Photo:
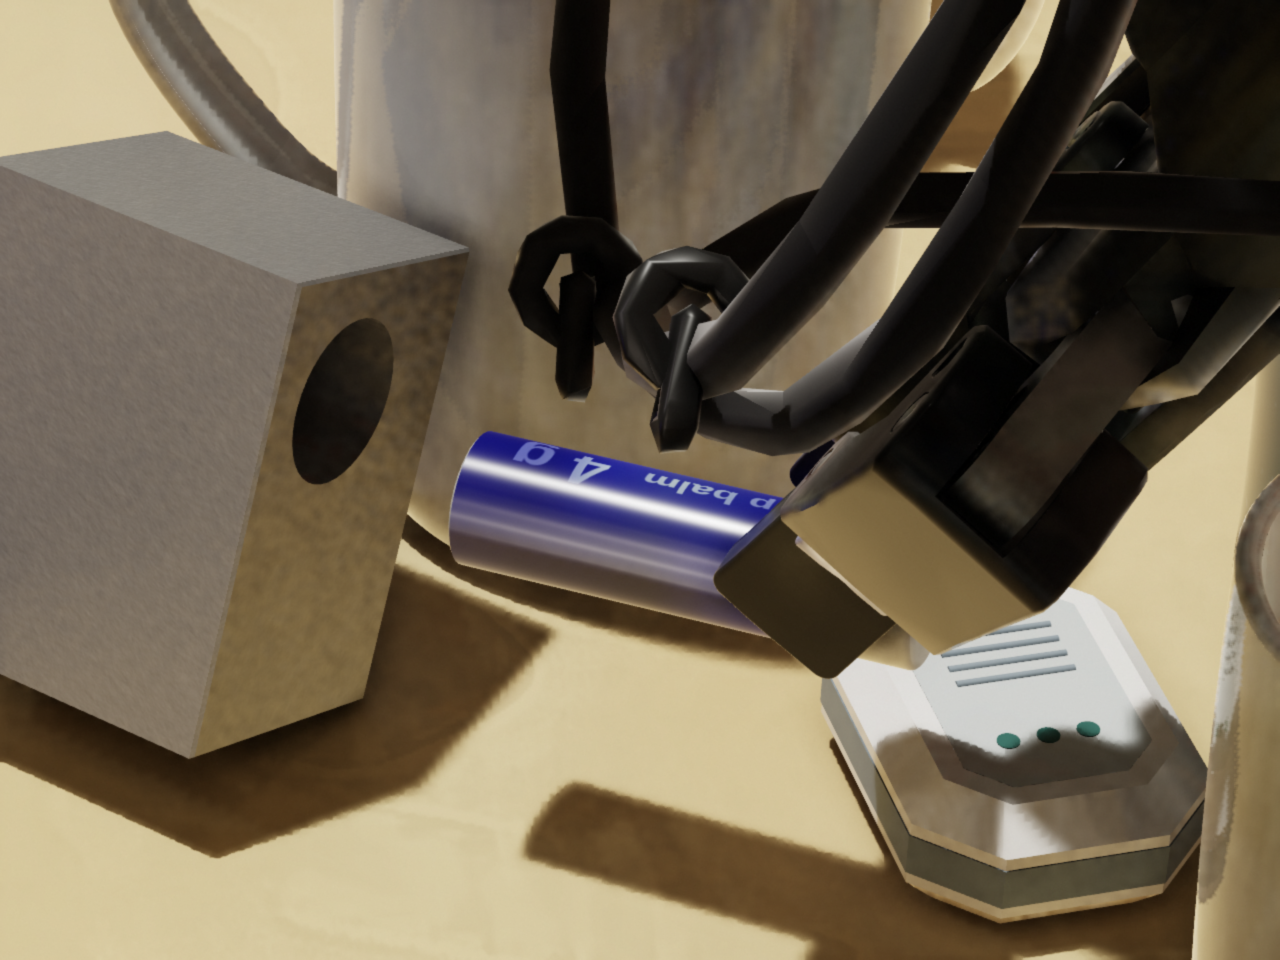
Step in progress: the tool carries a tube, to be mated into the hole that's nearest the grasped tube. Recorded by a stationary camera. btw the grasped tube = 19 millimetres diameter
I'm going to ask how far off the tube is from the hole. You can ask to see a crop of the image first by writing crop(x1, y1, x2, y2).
crop(170, 120, 830, 780)
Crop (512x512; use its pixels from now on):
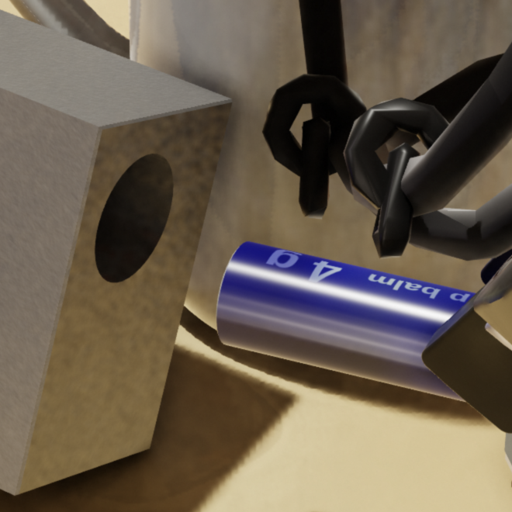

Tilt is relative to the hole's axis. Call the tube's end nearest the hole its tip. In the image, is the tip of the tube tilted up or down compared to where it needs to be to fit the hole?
down

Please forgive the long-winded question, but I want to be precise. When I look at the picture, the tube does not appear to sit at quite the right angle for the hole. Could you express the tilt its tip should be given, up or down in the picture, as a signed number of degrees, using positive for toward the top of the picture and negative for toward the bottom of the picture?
+9°

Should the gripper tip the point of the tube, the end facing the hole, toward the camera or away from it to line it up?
Away from it

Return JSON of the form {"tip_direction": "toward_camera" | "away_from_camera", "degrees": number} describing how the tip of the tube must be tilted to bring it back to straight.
{"tip_direction": "away_from_camera", "degrees": 7}
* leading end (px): [235, 292]
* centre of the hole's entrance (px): [134, 218]
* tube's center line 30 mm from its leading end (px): [391, 329]
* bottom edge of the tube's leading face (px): [222, 344]
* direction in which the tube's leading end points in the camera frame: [-0.93, -0.21, 0.30]
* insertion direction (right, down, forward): [-0.85, -0.34, 0.41]

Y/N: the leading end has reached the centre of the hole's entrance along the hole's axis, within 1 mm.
no
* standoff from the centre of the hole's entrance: 25 mm
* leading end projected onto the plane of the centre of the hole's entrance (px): [121, 246]
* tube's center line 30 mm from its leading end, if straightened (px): [377, 350]
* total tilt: 11°
